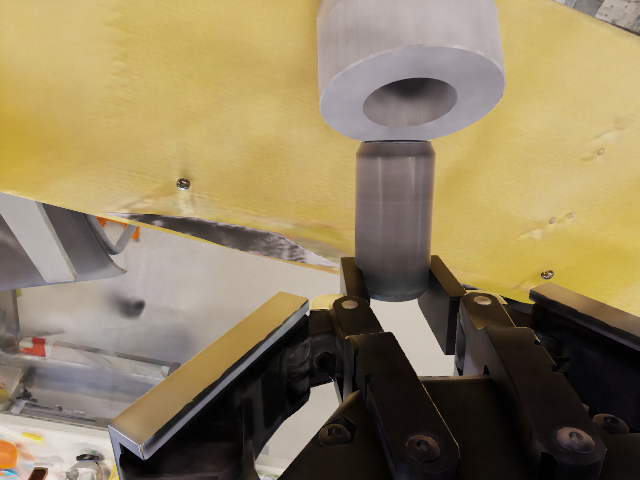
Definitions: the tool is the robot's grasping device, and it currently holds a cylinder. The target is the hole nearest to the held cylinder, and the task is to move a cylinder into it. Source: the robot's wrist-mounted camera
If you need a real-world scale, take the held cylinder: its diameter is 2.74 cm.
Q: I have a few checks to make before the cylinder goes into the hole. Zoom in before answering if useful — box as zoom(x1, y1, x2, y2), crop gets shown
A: zoom(270, 0, 590, 320)
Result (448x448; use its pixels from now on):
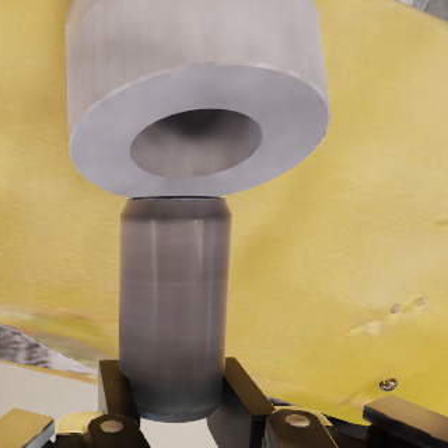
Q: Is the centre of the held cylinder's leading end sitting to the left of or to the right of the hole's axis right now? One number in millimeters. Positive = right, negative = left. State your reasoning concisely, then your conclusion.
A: Leading end at (175, 198), hole at (194, 146)
Gap along the axis ≈ 13.0 mm
Pushed straight in, it lands at (172, 150)
Its miss has a component of 22.8 px left
Scale that way ≈ 4.13 px/mm
Offset = 22.8 / 4.13 = 5.5 mm
Answer: -5.5
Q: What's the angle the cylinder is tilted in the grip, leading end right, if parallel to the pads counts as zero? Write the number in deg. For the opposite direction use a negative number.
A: 0
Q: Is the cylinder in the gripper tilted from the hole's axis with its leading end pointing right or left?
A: Right
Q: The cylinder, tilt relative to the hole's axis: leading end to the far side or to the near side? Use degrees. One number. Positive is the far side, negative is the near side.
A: -28
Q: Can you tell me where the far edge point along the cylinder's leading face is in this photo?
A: (178, 195)
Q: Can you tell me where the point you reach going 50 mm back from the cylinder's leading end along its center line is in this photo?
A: (170, 390)
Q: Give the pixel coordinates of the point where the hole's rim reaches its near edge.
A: (193, 109)
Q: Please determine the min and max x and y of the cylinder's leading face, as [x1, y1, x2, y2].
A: [124, 195, 227, 201]
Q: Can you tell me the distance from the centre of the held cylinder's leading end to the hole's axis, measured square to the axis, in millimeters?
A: 5.5 mm
